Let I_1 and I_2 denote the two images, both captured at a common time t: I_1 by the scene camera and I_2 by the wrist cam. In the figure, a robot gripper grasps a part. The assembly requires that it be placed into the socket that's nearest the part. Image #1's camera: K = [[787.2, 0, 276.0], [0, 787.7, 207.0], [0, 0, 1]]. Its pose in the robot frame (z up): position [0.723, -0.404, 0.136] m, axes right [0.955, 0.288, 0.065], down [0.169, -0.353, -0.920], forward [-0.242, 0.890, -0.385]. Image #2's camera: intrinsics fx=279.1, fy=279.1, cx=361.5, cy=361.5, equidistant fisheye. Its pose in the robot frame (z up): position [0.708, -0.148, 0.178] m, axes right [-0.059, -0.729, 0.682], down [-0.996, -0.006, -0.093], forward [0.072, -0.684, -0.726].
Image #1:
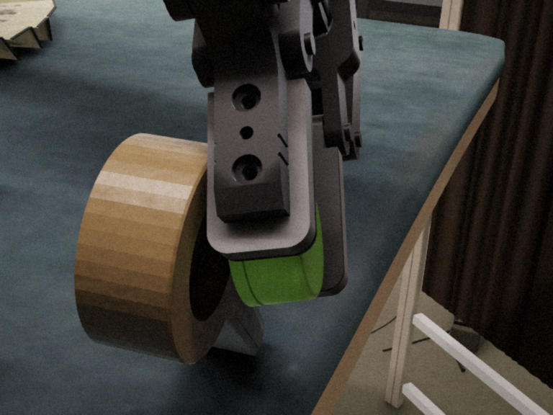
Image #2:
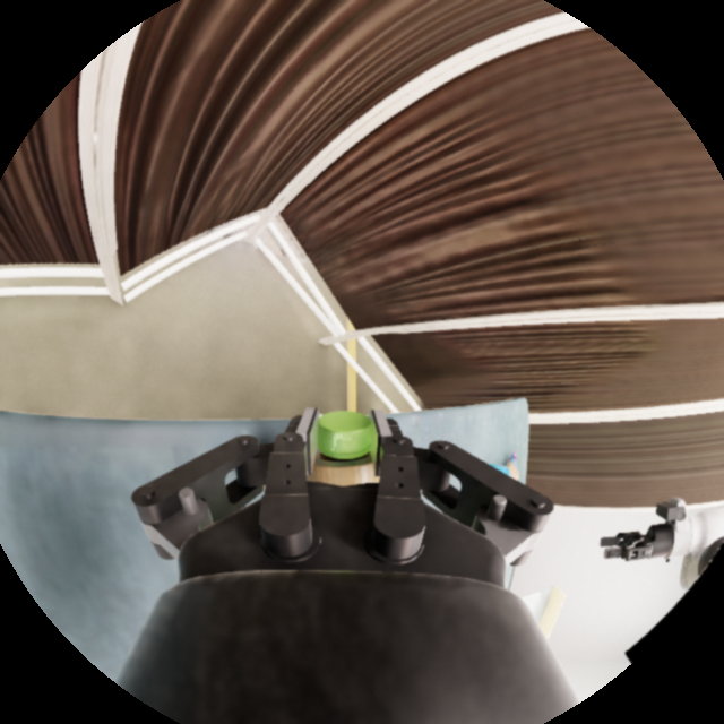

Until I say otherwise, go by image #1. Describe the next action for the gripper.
Swing the part's back end 16° down in the image, pivoting on its leading end. Shift the part 4.6 mm down in the image and 0.8 mm closer to the camera. Then slide it straight in.
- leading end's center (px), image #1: (245, 241)
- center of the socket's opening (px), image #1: (214, 256)
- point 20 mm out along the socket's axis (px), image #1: (297, 272)
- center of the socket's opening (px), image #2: (344, 454)
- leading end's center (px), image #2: (344, 445)
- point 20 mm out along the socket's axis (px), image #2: (342, 420)
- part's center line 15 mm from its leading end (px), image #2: (344, 421)
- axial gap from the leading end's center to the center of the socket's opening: 6.3 mm
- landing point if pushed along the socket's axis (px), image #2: (345, 456)
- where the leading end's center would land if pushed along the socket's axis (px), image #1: (219, 236)
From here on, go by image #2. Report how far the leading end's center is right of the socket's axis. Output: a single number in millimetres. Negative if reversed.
0.1
